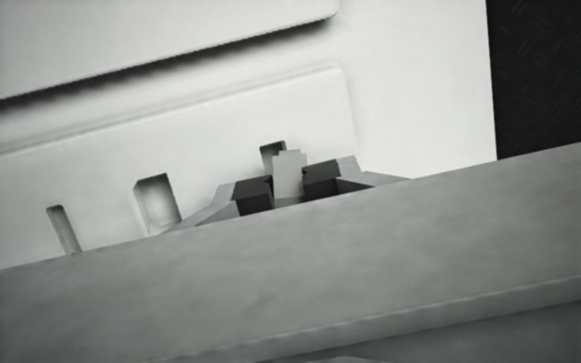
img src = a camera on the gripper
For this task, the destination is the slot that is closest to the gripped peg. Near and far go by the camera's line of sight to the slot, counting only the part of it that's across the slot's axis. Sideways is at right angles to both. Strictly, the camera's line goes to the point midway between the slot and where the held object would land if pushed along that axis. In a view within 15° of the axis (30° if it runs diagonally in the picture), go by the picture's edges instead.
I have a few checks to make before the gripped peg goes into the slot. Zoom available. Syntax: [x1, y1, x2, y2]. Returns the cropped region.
[230, 100, 360, 230]
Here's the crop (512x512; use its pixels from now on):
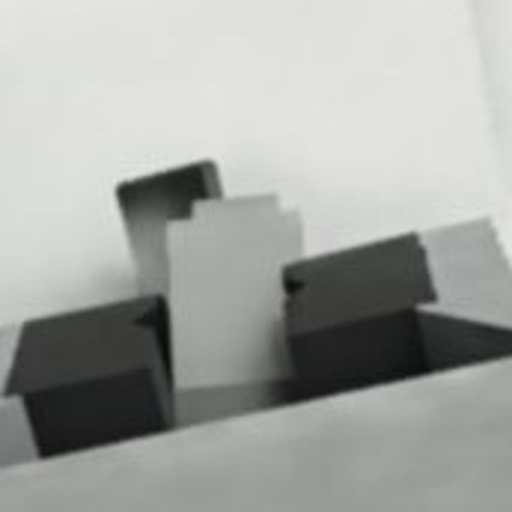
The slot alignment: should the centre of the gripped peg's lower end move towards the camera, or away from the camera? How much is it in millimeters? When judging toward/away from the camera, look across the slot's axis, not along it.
Towards, 1.8 mm
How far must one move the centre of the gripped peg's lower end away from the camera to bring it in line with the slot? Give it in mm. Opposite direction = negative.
-1.8
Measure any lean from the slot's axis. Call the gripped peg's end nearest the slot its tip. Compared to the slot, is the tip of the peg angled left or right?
Right.
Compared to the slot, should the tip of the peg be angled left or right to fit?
Left.
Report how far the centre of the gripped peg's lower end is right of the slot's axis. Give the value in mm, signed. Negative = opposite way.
3.0
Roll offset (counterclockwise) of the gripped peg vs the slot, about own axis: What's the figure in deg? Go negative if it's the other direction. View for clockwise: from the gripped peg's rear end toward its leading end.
-6.7
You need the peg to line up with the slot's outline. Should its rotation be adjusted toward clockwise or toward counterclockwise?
It should be adjusted toward counterclockwise.
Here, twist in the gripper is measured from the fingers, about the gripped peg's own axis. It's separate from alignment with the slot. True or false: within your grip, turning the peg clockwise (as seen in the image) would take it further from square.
True
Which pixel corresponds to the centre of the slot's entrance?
[194, 297]
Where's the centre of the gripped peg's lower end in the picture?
[247, 311]
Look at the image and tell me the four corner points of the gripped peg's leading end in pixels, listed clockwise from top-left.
[192, 201], [279, 193], [300, 416], [217, 424]
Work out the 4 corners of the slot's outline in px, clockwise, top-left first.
[113, 185], [215, 158], [271, 402], [175, 429]
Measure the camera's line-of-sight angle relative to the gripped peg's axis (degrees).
20.5°
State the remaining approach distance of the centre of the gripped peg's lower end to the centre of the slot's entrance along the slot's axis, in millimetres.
3.3 mm
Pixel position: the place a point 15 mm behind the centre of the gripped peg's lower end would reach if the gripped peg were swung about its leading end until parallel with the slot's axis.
[289, 383]
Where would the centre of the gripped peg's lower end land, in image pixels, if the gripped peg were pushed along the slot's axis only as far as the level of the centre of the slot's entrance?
[239, 296]
